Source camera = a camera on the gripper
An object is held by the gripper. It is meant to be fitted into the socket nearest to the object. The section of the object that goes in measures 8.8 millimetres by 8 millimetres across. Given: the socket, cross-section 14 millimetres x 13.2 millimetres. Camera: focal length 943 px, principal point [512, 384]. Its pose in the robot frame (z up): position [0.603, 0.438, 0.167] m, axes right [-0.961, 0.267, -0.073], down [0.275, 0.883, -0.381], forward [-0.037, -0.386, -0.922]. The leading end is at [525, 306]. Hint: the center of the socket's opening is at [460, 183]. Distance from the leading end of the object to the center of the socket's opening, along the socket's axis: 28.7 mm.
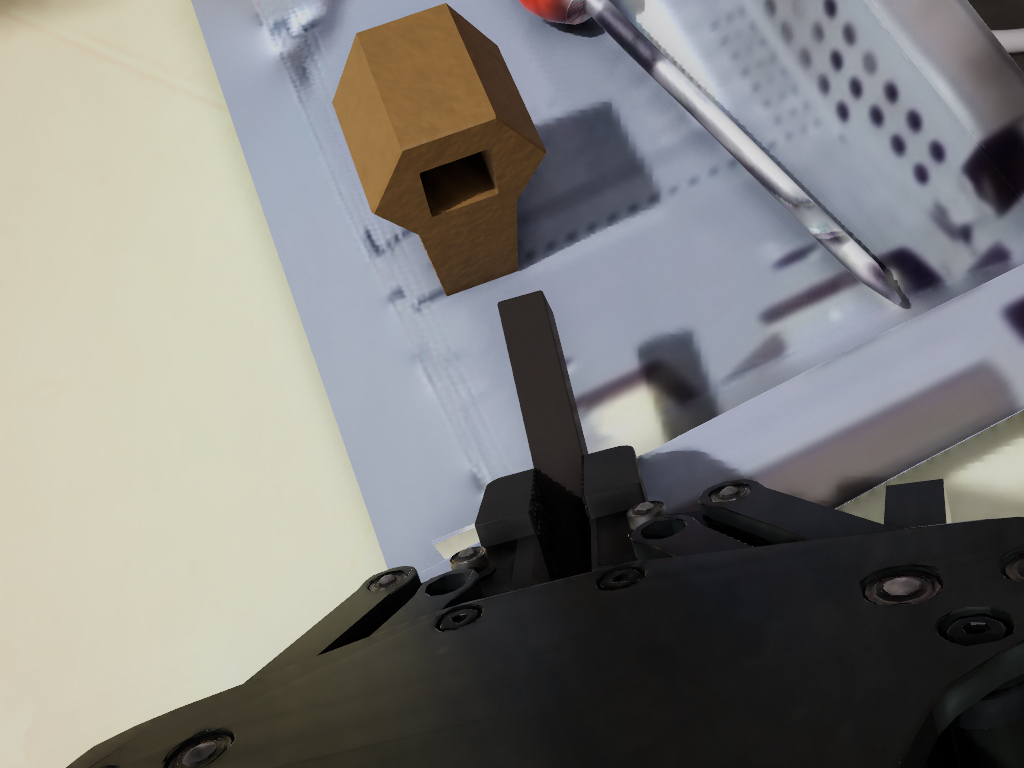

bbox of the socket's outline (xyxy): [419, 148, 498, 217]
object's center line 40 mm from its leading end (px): [576, 540]
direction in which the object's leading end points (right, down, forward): [-0.19, -0.90, 0.39]
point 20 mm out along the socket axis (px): [497, 274]
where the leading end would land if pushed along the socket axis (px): [469, 172]

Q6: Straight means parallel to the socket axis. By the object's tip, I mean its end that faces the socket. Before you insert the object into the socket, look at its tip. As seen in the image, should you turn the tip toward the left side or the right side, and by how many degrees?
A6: The left side, 9 degrees

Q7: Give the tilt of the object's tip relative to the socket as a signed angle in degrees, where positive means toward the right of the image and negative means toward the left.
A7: +9°

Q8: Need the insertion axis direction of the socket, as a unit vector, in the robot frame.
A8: [0.08, -1.00, 0.00]

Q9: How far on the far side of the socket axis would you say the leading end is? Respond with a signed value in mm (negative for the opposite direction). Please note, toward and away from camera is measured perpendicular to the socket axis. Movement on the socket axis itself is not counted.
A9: -2.2

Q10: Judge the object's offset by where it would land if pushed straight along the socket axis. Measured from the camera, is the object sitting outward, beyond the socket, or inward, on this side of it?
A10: Inward

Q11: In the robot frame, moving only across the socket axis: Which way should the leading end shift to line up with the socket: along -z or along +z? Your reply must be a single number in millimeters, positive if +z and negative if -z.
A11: -2.4

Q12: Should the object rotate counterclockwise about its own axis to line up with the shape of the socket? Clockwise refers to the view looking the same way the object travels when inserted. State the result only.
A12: no

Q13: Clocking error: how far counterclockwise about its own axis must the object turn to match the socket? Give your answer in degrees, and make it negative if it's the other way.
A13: -10

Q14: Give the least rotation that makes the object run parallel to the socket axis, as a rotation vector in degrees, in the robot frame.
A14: [0, 0, 9]
